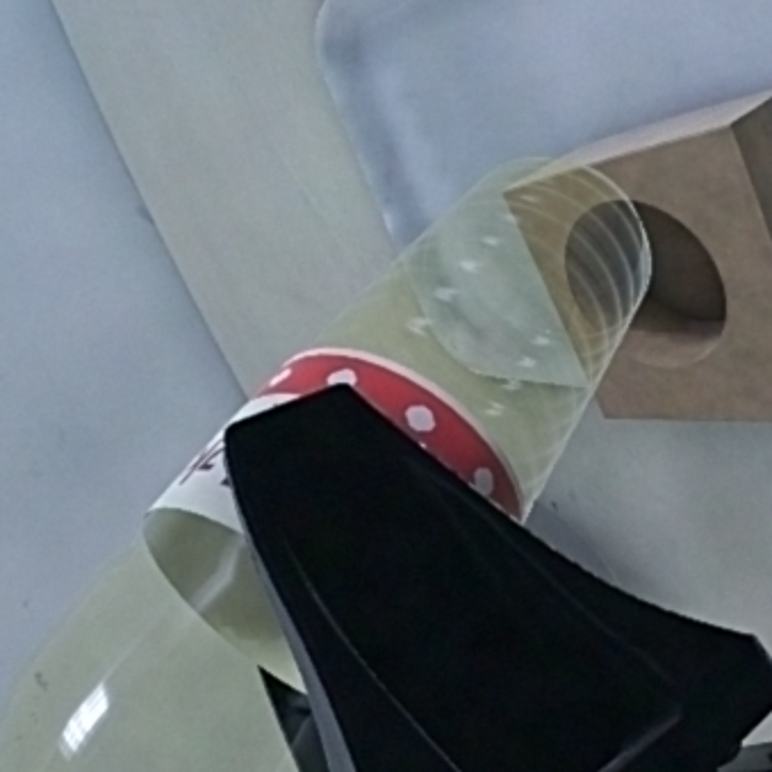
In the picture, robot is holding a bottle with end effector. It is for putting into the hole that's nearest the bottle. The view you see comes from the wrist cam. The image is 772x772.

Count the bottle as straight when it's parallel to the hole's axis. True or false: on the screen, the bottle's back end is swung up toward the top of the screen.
False
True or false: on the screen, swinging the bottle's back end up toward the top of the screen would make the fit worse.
False
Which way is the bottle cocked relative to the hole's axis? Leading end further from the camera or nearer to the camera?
Further
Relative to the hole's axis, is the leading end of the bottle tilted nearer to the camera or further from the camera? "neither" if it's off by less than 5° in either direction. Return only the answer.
Further
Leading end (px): [567, 231]
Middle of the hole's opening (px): [641, 287]
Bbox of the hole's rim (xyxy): [565, 200, 726, 367]
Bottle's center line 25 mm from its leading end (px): [534, 274]
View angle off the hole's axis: 42.3°
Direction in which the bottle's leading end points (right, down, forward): [0.42, -0.65, 0.63]
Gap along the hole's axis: 11.3 mm
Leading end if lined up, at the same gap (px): [621, 304]
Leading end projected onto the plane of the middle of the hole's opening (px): [589, 216]
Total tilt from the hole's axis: 14.8°
